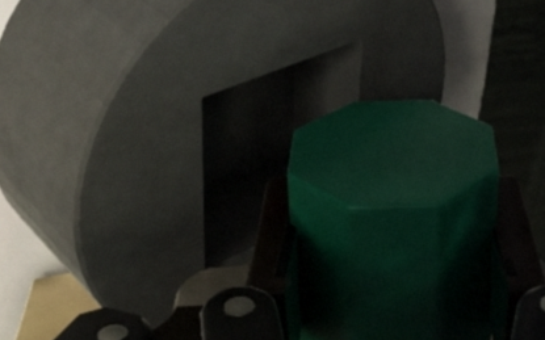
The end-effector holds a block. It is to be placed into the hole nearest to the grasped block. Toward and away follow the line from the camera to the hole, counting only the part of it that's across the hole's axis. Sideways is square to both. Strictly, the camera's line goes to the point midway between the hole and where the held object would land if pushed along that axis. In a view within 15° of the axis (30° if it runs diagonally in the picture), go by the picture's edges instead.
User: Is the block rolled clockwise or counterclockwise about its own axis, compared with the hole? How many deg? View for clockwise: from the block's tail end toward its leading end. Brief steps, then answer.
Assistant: Across its leading end, its midline runs from (323, 114) to (330, 282)
Matched to the hole, that would run from (323, 113) to (329, 282)
So it's rolled about 1° counterclockwise
Final answer: 1° counterclockwise

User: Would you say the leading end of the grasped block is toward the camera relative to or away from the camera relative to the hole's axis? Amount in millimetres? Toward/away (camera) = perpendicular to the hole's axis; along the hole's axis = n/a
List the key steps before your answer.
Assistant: Leading end at (327, 201), hole at (284, 154)
Gap along the axis ≈ 13.3 mm
Pushed straight in, it lands at (286, 170)
Its miss has a component of 12.4 px away from the camera
Scale that way ≈ 3.15 px/mm
Offset = 12.4 / 3.15 = 3.9 mm
Final answer: 3.9 mm away

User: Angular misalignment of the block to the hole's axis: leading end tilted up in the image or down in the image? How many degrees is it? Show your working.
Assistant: Leading end at (327, 201)
30 mm back along its center line: (438, 264)
If it were straight, that would be at (430, 282)
The difference has a component of 19.4 px up in the image
At about 5.52 px/mm, that's 19.4 / 5.52 = 3.5 mm
Its tail end leans asin(3.5 / 30) = 7° that way, so its leading end points down in the image
Final answer: 7° down

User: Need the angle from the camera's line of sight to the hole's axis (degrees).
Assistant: 49

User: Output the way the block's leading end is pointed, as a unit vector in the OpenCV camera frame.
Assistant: [-0.71, -0.32, 0.62]

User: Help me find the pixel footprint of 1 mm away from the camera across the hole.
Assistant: 3.2
